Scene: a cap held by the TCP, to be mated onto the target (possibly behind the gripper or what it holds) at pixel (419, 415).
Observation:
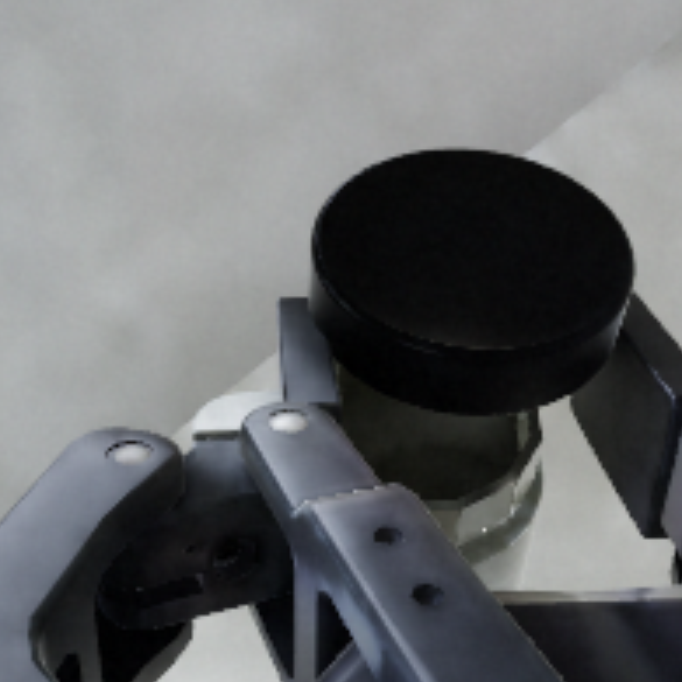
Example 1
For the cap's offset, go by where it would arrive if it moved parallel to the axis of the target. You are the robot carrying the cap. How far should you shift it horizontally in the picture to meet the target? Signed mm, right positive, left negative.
-5 mm
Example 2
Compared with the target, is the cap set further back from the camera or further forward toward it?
Further back
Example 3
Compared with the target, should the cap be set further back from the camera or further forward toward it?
Further forward
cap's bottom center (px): (460, 303)
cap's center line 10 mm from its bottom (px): (470, 251)
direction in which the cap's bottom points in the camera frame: [0.02, 0.64, 0.77]
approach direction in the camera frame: [0.07, 0.65, 0.76]
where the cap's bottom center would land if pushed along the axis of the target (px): (450, 399)
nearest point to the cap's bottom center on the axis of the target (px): (427, 320)
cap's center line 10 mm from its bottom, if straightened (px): (466, 250)
